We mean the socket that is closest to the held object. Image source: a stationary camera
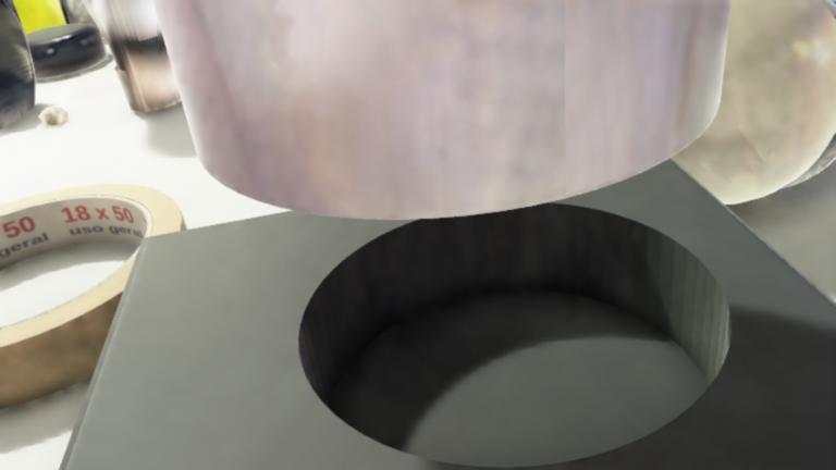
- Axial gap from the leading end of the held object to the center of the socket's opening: 44.5 mm
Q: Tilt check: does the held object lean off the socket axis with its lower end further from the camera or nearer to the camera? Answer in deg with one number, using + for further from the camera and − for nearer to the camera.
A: 0
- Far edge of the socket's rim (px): (492, 203)
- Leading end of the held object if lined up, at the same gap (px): (486, 84)
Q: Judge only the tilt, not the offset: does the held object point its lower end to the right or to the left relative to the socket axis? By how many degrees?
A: 1 degree left
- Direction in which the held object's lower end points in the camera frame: [0.11, 0.86, 0.50]
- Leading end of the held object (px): (449, 97)
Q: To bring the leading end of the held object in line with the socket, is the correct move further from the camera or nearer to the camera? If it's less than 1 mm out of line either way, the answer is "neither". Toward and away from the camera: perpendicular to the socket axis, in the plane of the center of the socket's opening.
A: Further
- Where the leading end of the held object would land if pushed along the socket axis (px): (474, 319)
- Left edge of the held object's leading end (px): (207, 122)
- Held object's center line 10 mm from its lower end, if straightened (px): (443, 35)
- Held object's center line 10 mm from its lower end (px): (443, 35)
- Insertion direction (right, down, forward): [0.13, 0.85, 0.51]
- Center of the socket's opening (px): (505, 303)
